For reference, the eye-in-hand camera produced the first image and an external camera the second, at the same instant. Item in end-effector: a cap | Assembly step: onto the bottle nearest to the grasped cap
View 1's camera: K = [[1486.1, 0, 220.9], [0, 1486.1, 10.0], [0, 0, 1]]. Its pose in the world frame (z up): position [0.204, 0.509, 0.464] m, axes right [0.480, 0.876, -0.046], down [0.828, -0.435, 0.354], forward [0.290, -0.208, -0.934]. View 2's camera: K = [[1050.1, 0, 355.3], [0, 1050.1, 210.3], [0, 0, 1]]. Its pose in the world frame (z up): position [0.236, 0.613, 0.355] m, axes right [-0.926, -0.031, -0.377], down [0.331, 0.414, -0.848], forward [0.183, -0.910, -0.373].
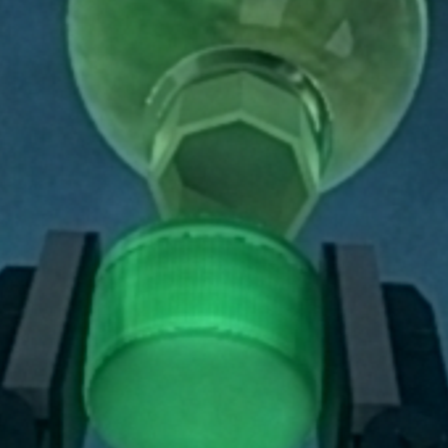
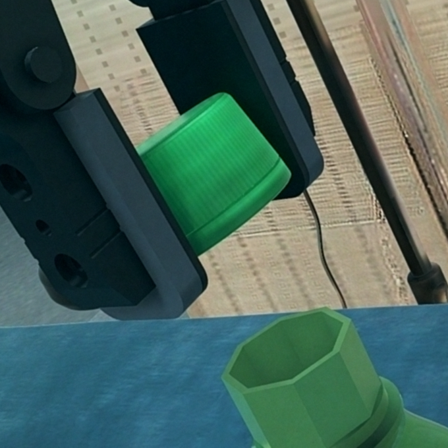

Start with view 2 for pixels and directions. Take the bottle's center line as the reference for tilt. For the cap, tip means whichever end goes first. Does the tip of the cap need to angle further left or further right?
Further left
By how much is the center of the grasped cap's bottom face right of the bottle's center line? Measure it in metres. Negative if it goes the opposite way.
-0.0007
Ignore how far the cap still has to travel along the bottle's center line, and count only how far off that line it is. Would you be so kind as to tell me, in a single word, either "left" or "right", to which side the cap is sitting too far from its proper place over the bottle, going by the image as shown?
left
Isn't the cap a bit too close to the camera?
No
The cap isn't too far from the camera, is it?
Yes, it is.
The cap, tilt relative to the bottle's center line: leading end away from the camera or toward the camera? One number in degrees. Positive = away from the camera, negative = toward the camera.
-10
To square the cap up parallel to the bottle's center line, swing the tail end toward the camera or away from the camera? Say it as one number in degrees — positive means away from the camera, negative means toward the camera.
-10
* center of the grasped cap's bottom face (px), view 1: [208, 299]
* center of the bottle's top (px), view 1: [233, 188]
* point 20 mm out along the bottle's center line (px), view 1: [227, 257]
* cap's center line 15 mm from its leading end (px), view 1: [202, 388]
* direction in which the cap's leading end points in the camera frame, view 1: [0.04, -0.57, 0.82]
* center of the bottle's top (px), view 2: [286, 348]
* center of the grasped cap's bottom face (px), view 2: [219, 224]
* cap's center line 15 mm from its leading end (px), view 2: [167, 154]
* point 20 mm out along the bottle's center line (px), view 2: [239, 254]
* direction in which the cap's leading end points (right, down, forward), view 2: [0.56, 0.80, 0.22]
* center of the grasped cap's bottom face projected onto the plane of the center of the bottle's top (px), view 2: [278, 340]
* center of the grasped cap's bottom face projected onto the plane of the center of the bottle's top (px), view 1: [217, 208]
